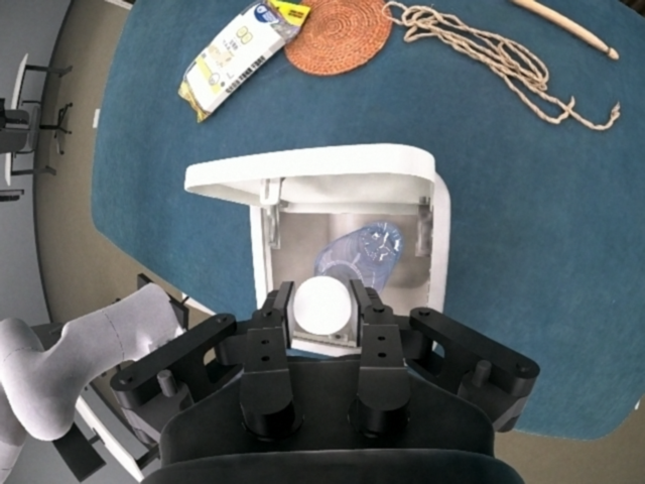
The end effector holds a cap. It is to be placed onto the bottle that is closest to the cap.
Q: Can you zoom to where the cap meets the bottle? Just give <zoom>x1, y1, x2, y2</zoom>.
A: <zoom>290, 240, 400, 350</zoom>
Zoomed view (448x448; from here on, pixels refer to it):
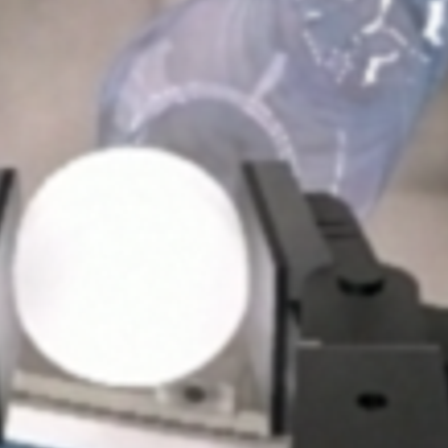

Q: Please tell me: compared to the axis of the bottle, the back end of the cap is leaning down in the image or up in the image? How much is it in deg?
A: Down, 1 degree

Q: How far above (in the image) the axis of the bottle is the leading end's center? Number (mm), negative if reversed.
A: -0.5

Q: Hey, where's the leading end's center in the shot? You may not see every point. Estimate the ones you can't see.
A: (130, 254)

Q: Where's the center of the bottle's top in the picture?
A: (206, 172)

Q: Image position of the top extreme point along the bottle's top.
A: (208, 81)

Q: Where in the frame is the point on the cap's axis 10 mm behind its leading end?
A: (131, 285)

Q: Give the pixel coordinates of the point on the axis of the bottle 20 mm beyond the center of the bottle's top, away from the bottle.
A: (165, 213)

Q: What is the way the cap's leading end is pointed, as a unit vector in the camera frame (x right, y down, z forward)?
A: [-0.01, -0.21, 0.98]

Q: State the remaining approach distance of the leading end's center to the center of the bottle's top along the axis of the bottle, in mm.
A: 35.3 mm

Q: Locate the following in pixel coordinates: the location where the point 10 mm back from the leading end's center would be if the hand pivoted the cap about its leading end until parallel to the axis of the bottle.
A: (102, 282)

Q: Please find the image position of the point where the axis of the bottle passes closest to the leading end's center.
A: (127, 250)

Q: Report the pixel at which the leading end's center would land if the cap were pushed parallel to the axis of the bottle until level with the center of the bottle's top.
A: (209, 175)
